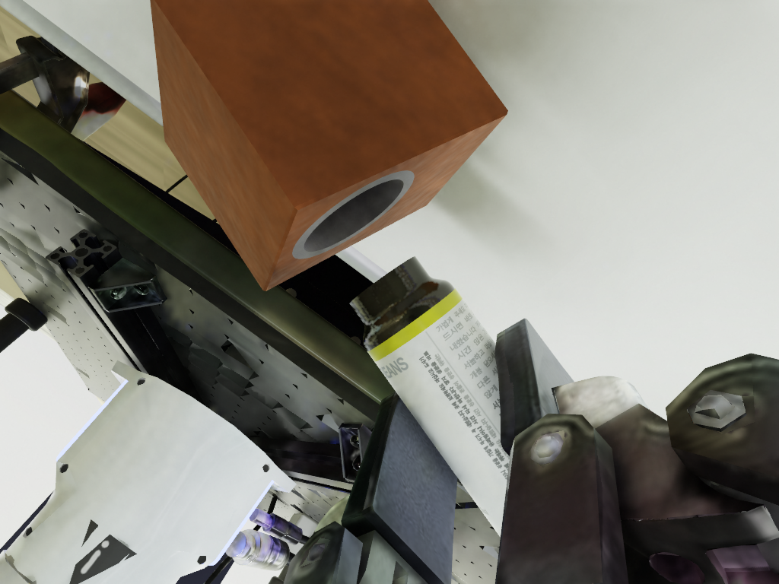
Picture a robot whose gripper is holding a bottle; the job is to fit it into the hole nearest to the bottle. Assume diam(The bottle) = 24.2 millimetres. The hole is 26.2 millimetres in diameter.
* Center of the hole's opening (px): (354, 217)
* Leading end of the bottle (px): (382, 280)
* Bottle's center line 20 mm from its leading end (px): (434, 352)
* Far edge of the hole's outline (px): (361, 228)
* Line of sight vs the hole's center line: 76.0 deg
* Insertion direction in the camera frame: [-0.56, -0.82, 0.07]
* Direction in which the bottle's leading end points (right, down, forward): [-0.59, -0.81, 0.03]
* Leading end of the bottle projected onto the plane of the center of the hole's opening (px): (346, 226)
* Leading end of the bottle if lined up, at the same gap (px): (392, 272)
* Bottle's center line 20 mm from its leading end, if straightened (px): (433, 354)

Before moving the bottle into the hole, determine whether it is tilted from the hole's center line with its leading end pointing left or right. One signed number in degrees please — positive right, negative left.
-1.5

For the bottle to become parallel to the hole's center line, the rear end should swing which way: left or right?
Left

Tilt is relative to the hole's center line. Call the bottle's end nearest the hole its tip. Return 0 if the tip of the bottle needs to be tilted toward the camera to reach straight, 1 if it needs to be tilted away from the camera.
1

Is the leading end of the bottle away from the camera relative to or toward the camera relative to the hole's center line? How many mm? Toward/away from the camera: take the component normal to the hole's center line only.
Away, 2.8 mm

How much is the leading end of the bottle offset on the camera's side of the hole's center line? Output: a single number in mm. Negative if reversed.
-2.8
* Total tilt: 2.8 deg
